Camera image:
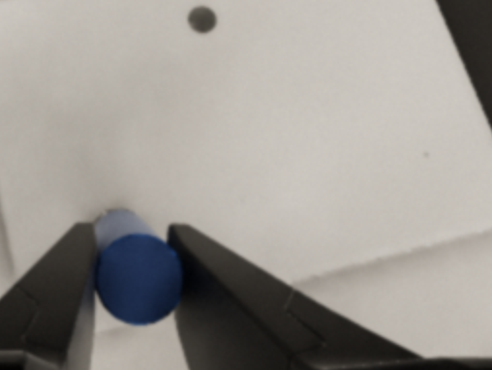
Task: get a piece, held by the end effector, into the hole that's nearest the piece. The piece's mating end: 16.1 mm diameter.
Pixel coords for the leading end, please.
[120, 238]

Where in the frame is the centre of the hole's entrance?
[118, 237]

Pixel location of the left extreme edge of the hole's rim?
[90, 237]

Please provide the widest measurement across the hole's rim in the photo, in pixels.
60 px

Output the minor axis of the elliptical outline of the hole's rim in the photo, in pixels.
57 px

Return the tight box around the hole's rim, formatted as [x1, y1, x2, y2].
[90, 207, 147, 267]

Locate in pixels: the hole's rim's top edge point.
[118, 207]

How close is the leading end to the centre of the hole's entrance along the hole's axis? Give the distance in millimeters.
Can't tell exactly when looking along the axis: about 4 to 20 mm. A side view would settle it.

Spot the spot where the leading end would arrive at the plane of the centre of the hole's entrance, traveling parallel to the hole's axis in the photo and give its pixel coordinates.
[118, 237]

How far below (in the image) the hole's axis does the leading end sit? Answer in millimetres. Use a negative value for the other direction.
0

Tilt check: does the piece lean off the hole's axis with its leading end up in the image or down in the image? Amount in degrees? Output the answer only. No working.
Up, 5°

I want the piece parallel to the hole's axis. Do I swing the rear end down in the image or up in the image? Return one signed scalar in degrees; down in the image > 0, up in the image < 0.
-5
